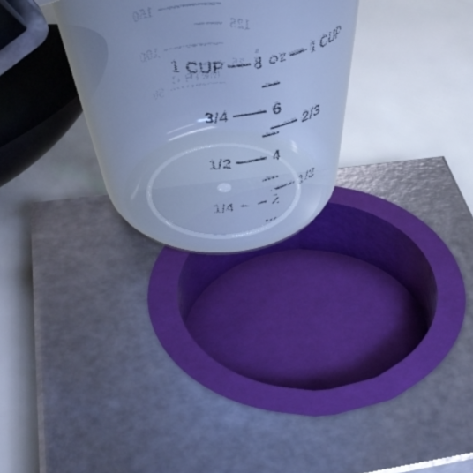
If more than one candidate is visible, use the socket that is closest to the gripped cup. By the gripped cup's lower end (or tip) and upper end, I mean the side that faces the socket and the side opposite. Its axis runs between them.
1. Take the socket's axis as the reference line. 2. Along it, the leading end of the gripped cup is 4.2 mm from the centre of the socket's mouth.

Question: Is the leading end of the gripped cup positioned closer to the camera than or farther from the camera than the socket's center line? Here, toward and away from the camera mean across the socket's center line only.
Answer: farther

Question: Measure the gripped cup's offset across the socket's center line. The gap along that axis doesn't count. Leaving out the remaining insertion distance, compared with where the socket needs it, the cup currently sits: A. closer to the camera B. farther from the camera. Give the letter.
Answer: B

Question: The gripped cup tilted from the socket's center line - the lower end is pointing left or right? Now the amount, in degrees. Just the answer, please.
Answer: right, 1 degree

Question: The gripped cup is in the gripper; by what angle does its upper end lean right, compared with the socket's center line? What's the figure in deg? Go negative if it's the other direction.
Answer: -1

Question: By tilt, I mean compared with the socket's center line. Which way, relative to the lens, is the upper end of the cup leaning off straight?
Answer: Away from the lens

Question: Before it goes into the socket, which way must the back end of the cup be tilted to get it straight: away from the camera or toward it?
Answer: The back end must be tilted 3° toward the camera.
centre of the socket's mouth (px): (308, 286)
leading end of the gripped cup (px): (224, 190)
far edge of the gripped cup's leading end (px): (226, 131)
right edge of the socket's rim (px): (437, 283)
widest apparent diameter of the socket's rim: 259 px
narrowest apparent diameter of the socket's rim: 188 px
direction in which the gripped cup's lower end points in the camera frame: [-0.06, 0.73, 0.69]
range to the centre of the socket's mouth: 28.3 cm
